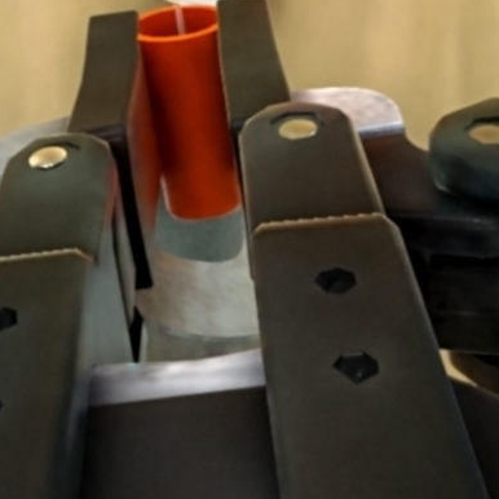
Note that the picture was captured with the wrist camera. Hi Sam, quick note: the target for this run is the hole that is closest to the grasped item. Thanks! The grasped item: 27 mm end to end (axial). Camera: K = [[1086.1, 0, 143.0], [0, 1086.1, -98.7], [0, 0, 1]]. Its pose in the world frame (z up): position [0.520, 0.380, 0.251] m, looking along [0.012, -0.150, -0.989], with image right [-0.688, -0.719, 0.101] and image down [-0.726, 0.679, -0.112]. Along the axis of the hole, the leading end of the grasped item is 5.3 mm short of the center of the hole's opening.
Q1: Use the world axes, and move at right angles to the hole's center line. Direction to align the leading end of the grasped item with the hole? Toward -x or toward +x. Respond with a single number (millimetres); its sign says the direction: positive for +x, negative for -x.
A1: 0.9

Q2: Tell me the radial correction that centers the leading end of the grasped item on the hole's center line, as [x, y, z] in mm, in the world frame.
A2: [0.9, -0.6, -1.4]

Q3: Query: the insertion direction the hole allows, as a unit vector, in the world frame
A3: [-0.47, 0.68, -0.57]

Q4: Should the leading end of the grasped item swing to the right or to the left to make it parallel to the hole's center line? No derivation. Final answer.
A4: left

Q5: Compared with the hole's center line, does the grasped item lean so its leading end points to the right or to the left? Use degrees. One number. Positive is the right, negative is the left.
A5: 24

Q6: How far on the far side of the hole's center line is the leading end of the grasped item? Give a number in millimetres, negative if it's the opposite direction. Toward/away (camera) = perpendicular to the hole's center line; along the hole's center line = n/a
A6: -1.6

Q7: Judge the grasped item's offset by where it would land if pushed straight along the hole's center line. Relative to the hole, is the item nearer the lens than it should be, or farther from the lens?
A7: Nearer

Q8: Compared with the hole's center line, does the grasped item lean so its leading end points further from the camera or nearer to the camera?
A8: nearer

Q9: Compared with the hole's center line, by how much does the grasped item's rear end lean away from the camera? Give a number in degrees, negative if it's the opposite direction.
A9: 11

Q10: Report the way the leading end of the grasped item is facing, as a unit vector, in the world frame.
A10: [-0.80, 0.52, -0.29]
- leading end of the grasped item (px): (204, 203)
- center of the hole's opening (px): (192, 220)
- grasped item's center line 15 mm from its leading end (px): (189, 105)
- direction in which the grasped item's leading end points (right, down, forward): [0.15, 0.97, 0.20]
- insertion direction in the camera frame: [-0.22, 0.86, 0.45]
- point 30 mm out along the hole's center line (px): (246, 57)
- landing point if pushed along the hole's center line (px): (195, 229)
